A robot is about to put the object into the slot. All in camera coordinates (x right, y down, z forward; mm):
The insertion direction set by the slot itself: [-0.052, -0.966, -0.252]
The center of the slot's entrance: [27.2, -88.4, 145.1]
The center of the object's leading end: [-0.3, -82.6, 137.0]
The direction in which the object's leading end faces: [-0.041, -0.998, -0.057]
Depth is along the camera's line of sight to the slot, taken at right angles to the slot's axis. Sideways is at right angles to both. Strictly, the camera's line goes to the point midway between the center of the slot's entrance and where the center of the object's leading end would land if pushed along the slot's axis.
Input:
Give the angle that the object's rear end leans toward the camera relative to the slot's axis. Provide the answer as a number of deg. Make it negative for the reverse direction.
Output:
11
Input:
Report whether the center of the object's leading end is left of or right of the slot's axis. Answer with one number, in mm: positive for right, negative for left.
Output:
-26.5
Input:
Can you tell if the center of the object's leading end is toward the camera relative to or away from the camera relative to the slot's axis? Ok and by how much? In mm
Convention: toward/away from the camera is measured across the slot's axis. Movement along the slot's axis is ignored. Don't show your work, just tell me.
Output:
12.1 mm toward
